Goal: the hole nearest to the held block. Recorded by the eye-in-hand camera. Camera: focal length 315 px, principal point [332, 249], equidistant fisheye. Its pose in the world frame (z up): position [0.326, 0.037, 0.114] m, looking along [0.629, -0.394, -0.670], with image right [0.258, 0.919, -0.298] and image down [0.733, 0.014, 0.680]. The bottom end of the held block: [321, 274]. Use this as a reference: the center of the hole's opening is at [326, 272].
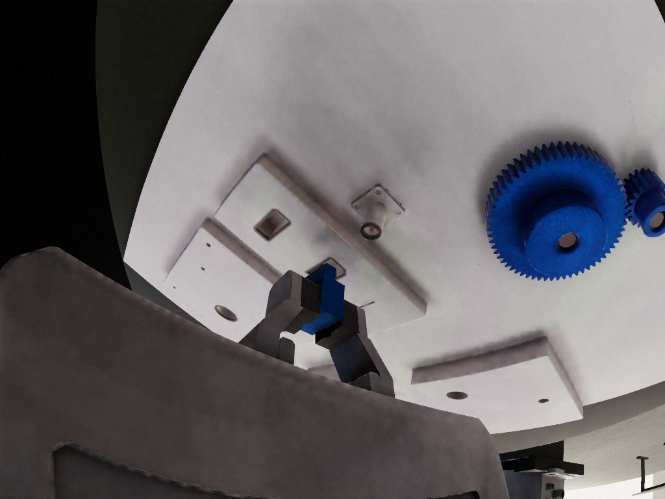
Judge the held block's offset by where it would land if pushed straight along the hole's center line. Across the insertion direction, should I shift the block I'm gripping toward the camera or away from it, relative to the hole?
I should shift it away from the camera.
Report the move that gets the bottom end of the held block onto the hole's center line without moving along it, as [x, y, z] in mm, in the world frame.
[10.9, -4.4, 0.0]
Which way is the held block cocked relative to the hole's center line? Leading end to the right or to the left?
Left
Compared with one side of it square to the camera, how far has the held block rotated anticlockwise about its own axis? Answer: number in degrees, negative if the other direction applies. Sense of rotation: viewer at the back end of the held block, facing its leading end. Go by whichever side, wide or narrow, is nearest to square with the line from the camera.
-34
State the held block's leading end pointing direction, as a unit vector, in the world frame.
[-0.11, -0.20, -0.97]
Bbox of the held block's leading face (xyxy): [304, 263, 336, 283]
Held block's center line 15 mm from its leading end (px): [318, 301]
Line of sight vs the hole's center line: 52°
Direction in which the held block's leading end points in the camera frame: [0.08, -0.74, 0.66]
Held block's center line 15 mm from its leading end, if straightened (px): [310, 299]
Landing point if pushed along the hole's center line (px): [328, 257]
